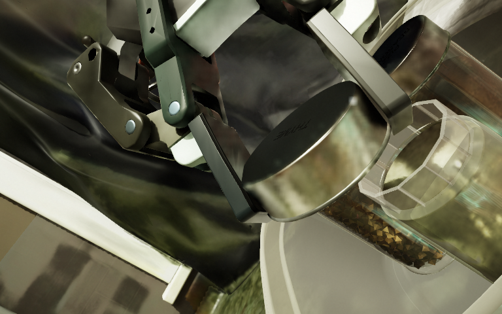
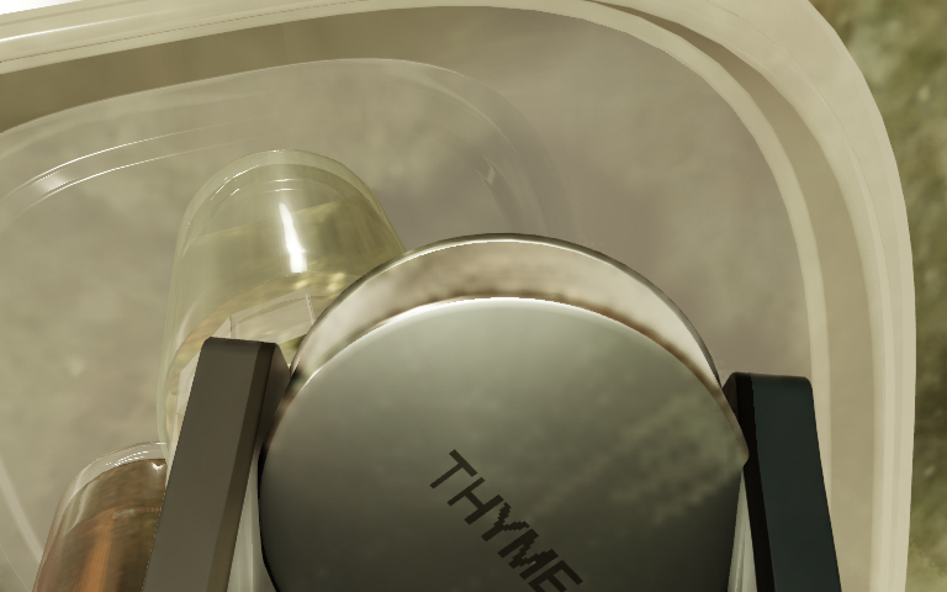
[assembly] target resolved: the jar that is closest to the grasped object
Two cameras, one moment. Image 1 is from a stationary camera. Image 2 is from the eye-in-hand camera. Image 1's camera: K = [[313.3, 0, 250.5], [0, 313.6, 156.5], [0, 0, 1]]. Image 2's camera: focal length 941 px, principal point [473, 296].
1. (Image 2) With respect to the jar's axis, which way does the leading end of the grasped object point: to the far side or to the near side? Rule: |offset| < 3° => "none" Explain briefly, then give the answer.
If it were straight, the grasped object would be seen about 34° from end-on
It's seen about 30° from end-on
Its rear end leans 34 - 30 = 4° to the near side, so its leading end points to the far side
Answer: Far side
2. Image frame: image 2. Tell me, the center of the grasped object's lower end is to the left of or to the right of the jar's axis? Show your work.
Leading end at [501, 444], jar at [328, 462]
Gap along the axis ≈ 20.7 mm
Pushed straight on, it lands at [455, 358]
Its miss has a component of 153.6 px right
Scale that way ≈ 8.35 px/mm
Offset = 153.6 / 8.35 = 18.4 mm
Answer: Right
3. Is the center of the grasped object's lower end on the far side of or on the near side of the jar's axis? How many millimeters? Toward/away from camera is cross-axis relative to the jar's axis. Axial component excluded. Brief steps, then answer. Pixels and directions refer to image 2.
Image 2: leading end at [501, 444], jar at [328, 462]
Image 1: leading end at [322, 165], jar at [396, 147]
Let g be the gap along the axis, d the offset away from image 2's camera, and s the offset to the right in image 2
s ≈ 18.4 mm
In image 2 it looks 2.0 mm out along the axis: 0.52 g + 0.84 d - 0.13 s = 2.0
In image 1 it looks 12.9 mm out along the axis: 0.89 g + 0.45 d - 0.11 s = 12.9
Solving: g = 20.6 mm, d = -7.5 mm
Answer: Near side, 7.5 mm
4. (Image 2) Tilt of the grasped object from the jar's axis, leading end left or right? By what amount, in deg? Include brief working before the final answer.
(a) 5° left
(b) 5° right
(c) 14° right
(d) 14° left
Leading end at [501, 444]
10 mm back along its center line: [502, 500]
If it were straight, that would be at [530, 500]
The difference has a component of 26.6 px left
At about 11.01 px/mm, that's 26.6 / 11.01 = 2.4 mm
Its rear end leans asin(2.4 / 10) = 14° that way, so its leading end points right
Answer: c
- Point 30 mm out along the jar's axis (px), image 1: [322, 98]
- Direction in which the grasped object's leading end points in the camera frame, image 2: [0.02, -0.35, 0.94]
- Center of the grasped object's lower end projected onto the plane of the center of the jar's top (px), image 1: [376, 200]
